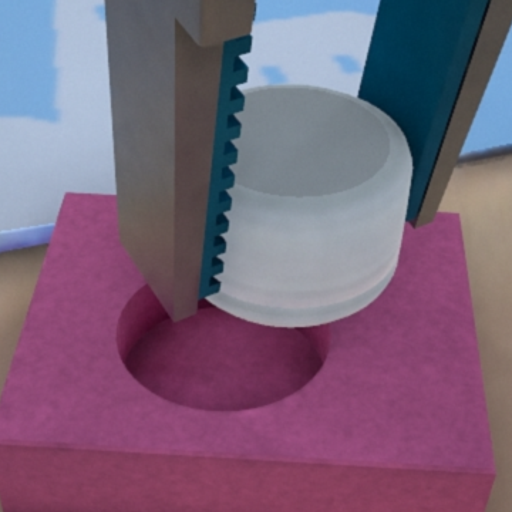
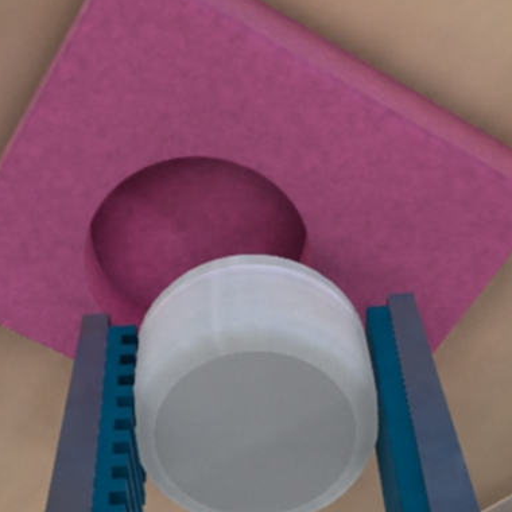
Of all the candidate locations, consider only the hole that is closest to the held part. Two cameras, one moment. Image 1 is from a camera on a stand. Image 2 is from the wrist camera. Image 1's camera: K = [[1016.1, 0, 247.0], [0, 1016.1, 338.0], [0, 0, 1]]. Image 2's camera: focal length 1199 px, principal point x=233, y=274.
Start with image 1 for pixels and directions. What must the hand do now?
Shift the held part 9.5 mm left and 1.1 mm away from the camera. Then slide it straight in.

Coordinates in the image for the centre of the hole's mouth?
x=223, y=330

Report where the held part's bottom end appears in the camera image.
x=286, y=260

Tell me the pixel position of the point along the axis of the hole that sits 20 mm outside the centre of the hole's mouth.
x=224, y=234

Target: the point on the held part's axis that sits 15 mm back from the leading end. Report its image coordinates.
x=291, y=179

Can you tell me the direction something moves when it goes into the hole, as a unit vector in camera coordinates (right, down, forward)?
[-0.02, 0.71, 0.70]

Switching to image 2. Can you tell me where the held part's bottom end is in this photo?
x=250, y=346

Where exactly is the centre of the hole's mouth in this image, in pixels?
x=197, y=261

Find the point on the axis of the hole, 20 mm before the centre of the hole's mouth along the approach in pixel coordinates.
x=195, y=327

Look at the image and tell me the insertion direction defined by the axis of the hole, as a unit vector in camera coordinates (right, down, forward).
[-0.01, -0.47, 0.88]

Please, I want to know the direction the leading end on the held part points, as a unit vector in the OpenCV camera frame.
[-0.01, -0.48, 0.88]

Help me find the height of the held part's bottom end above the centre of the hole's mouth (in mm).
16.3

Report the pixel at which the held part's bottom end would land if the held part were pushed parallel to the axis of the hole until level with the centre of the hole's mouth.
x=248, y=292

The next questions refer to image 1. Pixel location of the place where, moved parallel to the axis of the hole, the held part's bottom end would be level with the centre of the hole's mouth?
x=282, y=337
